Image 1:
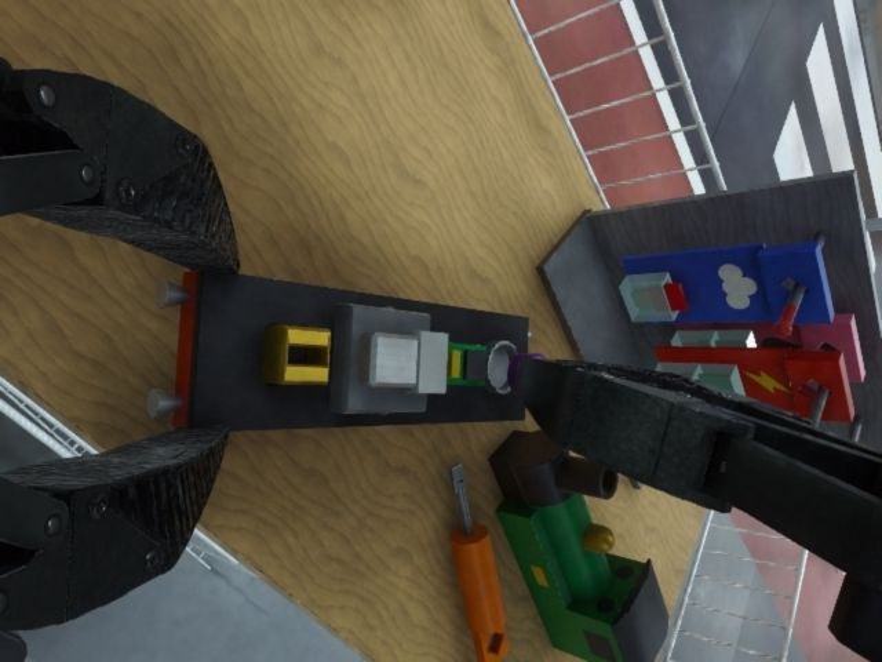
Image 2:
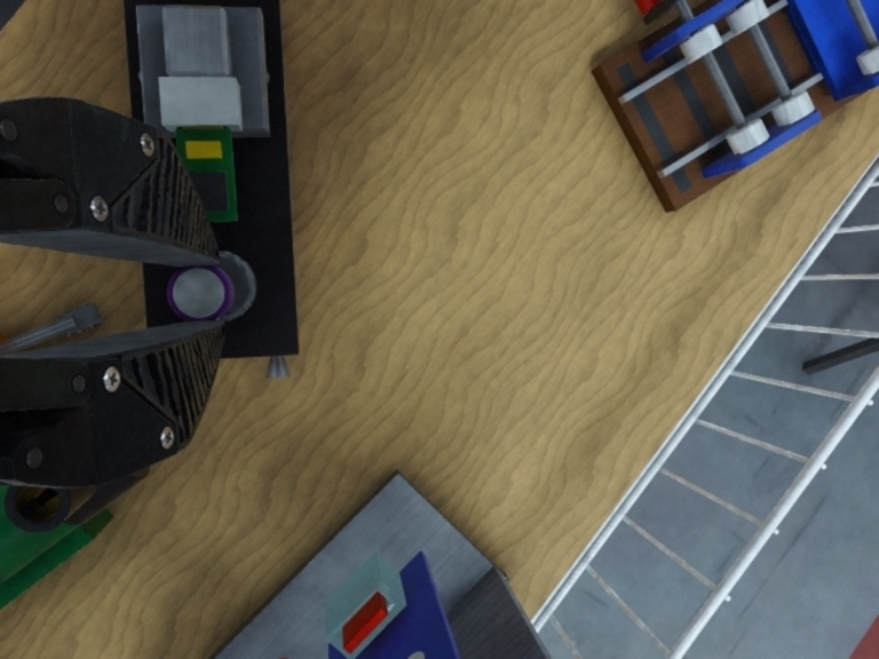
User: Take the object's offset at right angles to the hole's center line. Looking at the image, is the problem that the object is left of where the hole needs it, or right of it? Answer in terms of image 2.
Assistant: It's left of it.

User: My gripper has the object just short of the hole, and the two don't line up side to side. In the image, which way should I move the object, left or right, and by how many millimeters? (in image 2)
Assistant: Right, 2.7 mm

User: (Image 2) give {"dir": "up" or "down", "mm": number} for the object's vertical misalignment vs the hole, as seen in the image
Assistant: {"dir": "down", "mm": 2.0}

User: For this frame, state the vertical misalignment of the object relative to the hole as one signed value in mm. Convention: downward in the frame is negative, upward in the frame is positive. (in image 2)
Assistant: -2.0 mm
